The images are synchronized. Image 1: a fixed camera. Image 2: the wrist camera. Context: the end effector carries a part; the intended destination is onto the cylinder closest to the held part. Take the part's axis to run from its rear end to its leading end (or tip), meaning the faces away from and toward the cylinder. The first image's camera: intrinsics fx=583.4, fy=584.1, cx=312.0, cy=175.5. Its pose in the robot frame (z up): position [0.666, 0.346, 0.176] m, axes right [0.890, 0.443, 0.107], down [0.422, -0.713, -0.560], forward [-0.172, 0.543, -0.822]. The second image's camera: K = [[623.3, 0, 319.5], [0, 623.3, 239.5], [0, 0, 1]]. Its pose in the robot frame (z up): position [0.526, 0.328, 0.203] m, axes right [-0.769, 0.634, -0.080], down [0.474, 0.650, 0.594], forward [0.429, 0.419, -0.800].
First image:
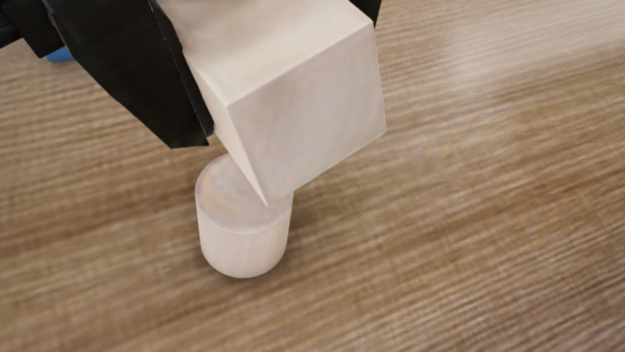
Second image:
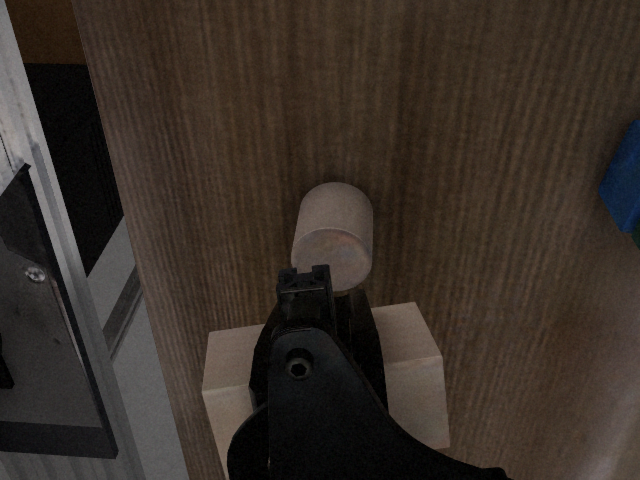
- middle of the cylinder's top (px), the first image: [245, 189]
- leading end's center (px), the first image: [260, 88]
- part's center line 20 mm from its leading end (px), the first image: [237, 19]
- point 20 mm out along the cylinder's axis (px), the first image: [245, 148]
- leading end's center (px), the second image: [320, 358]
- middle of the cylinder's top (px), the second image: [331, 261]
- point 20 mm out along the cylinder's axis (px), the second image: [327, 299]
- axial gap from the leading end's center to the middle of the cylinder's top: 43 mm
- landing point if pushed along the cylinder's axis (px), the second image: [329, 268]
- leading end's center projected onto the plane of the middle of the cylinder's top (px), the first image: [255, 187]
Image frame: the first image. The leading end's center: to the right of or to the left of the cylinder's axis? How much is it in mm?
right, 3 mm
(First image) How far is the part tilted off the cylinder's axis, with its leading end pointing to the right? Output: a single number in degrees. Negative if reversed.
+15.9
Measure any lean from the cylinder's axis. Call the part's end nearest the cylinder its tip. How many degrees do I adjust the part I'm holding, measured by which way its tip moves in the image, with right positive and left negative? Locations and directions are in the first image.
-15.9°
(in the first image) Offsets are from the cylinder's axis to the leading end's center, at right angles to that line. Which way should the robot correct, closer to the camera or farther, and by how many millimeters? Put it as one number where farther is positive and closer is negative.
-1 mm
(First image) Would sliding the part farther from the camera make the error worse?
Yes
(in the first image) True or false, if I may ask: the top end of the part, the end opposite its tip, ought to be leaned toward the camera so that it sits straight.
True
